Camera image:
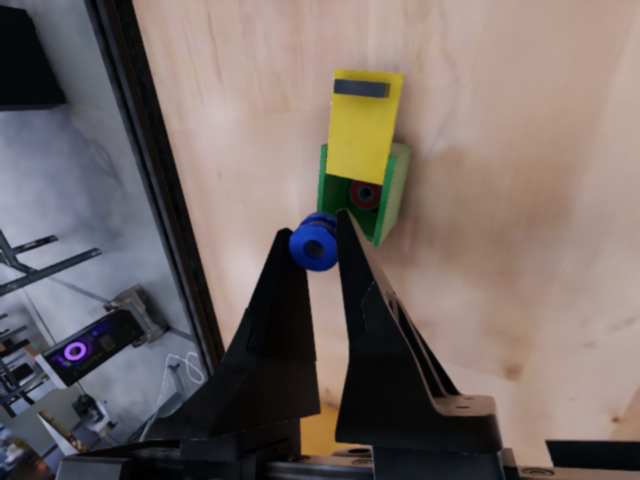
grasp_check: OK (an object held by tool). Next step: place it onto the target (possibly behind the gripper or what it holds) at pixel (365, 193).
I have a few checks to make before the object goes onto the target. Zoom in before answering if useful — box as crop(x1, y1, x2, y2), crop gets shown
crop(260, 140, 390, 270)
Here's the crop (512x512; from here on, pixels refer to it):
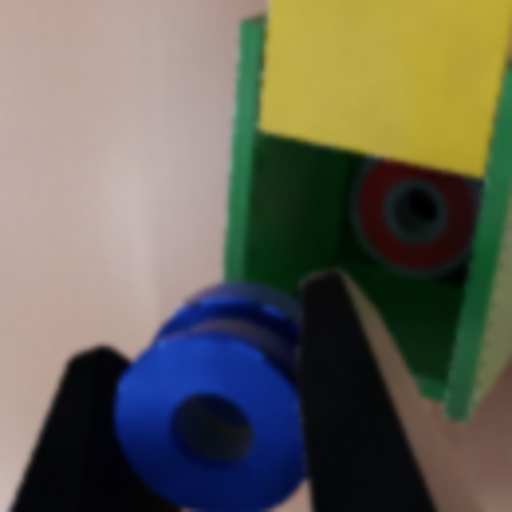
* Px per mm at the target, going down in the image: 7.3

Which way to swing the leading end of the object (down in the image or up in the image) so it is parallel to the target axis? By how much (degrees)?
Down, 1°
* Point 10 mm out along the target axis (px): [388, 233]
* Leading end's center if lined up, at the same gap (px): [277, 327]
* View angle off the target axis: 25°
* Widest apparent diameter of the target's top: 144 px
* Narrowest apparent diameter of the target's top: 133 px
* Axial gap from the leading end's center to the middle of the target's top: 42.9 mm
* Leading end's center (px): [250, 368]
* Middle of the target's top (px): [414, 211]

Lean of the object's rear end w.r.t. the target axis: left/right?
Right

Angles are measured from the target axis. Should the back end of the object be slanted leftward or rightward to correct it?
It should be slanted leftward.

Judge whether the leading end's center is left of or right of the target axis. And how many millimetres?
Left, 3.1 mm

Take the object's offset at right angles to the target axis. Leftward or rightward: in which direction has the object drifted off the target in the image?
Leftward
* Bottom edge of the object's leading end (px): [250, 450]

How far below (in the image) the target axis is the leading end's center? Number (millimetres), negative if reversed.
5.4

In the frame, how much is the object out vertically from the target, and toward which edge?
5.4 mm, toward the bottom edge
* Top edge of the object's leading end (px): [250, 280]
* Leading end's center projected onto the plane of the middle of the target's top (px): [390, 246]
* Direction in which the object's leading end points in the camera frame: [0.27, -0.45, 0.85]
